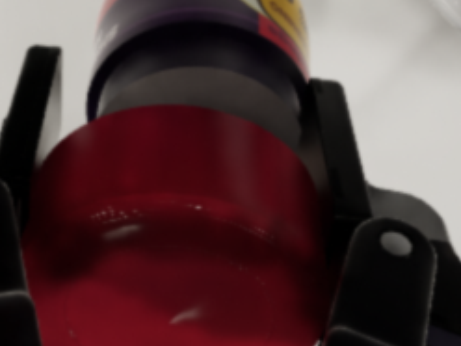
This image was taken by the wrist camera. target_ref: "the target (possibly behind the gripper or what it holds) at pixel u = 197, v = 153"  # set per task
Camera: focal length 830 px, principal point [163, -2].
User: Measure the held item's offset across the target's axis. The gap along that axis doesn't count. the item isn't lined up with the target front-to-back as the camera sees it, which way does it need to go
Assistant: back, away from the camera

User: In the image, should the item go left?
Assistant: No

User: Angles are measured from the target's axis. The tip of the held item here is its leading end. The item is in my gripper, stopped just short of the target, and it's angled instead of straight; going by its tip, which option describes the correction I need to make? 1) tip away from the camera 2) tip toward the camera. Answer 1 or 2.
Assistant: 1
